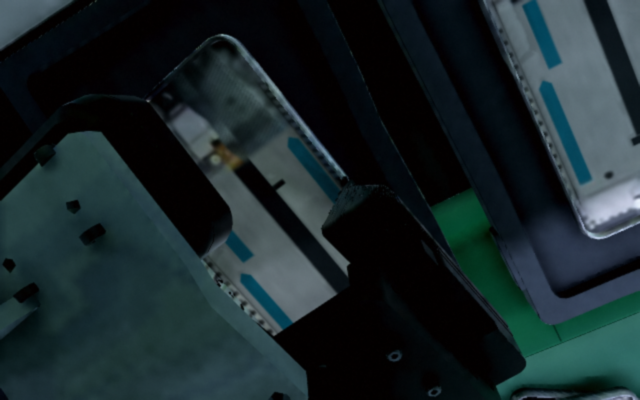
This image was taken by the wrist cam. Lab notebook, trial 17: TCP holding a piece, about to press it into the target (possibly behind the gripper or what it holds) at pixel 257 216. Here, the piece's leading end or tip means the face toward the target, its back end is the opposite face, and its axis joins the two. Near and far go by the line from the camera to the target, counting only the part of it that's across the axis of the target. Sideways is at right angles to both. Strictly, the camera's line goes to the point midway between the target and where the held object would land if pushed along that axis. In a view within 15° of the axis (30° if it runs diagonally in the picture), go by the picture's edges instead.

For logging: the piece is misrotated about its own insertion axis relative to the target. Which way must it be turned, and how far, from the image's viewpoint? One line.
clockwise 10 degrees
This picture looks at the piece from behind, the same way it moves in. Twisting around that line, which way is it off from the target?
Counterclockwise.
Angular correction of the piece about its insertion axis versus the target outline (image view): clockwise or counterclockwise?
clockwise
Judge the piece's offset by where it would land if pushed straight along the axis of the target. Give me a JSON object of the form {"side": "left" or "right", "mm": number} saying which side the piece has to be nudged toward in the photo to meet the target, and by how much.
{"side": "left", "mm": 19.2}
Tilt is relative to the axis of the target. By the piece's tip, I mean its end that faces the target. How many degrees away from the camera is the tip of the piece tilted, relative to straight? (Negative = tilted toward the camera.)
-4°
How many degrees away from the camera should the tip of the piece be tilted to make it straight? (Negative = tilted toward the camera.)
4°
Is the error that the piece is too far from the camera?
No
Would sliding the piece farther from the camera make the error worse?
No
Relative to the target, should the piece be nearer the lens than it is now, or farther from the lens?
Farther
